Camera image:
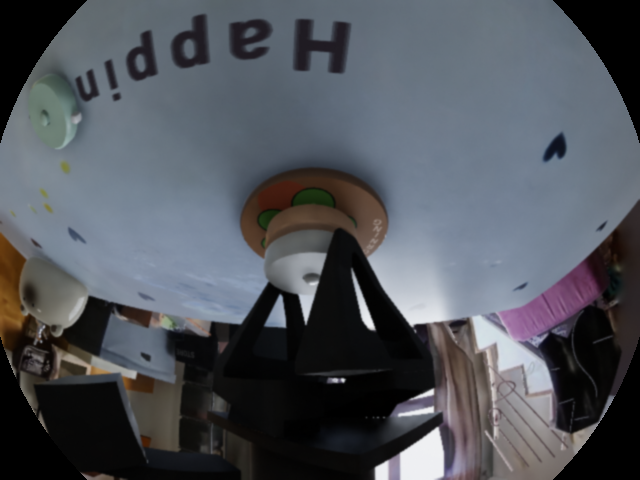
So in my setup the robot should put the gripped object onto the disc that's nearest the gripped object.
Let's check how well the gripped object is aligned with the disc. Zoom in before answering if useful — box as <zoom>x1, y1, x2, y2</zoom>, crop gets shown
<zoom>210, 170, 400, 360</zoom>
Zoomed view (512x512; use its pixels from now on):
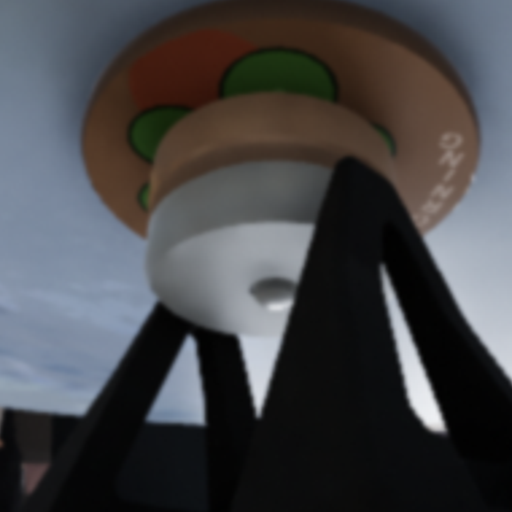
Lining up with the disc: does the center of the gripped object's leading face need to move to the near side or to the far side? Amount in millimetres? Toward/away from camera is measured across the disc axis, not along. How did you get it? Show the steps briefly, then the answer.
Leading end at [274, 231], disc at [273, 222]
Gap along the axis ≈ 0.7 mm
Pushed straight on, it lands at [274, 228]
Its miss has a component of 6.0 px to the far side
Scale that way ≈ 2.46 px/mm
Offset = 6.0 / 2.46 = 2.4 mm
Final answer: 2.4 mm to the near side
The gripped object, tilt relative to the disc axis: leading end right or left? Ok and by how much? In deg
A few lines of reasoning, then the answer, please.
Leading end at [274, 231]
10 mm back along its center line: [275, 269]
If it were straight, that would be at [274, 269]
The difference has a component of 0.7 px right
At about 4.56 px/mm, that's 0.7 / 4.56 = 0.2 mm
Its back end leans asin(0.2 / 10) = 1° that way, so its leading end points left
Final answer: 1° left
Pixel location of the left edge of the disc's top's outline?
[147, 220]
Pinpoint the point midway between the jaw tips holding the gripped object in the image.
[272, 230]
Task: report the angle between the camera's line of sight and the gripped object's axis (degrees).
57
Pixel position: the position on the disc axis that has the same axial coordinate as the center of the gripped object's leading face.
[273, 225]
